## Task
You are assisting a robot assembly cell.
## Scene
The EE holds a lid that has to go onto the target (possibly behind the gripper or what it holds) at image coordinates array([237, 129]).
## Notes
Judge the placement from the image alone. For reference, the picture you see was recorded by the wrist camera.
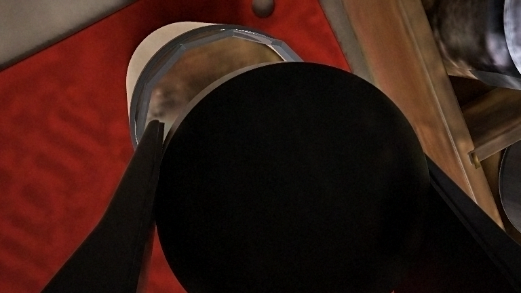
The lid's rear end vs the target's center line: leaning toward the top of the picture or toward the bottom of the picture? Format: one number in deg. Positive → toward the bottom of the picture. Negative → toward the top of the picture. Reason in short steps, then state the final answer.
Leading end at (284, 189)
10 mm back along its center line: (296, 201)
If it were straight, that would be at (298, 203)
The difference has a component of 3.0 px toward the top of the picture
At about 5.31 px/mm, that's 3.0 / 5.31 = 0.6 mm
Its rear end leans asin(0.6 / 10) = 3° that way, so its leading end points toward the bottom of the picture
Answer: -3
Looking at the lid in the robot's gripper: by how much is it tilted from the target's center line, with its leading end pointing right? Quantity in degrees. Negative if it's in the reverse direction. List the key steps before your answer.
Leading end at (284, 189)
10 mm back along its center line: (296, 201)
If it were straight, that would be at (298, 203)
The difference has a component of 2.8 px left
At about 5.31 px/mm, that's 2.8 / 5.31 = 0.5 mm
Its rear end leans asin(0.5 / 10) = 3° that way, so its leading end points right
Answer: 3
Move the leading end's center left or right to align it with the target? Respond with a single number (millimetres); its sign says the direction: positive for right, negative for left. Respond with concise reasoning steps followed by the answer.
Leading end at (284, 189), target at (237, 129)
Gap along the axis ≈ 21.7 mm
Pushed straight on, it lands at (260, 166)
Its miss has a component of 22.5 px right
Scale that way ≈ 4.27 px/mm
Offset = 22.5 / 4.27 = 5.3 mm
Answer: -5.3
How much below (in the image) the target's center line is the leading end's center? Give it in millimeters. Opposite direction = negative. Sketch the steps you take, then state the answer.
Leading end at (284, 189), target at (237, 129)
Gap along the axis ≈ 21.7 mm
Pushed straight on, it lands at (260, 166)
Its miss has a component of 37.2 px toward the bottom of the picture
Scale that way ≈ 4.27 px/mm
Offset = 37.2 / 4.27 = 8.7 mm
Answer: 8.7
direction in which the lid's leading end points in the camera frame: [-0.17, -0.13, 0.98]
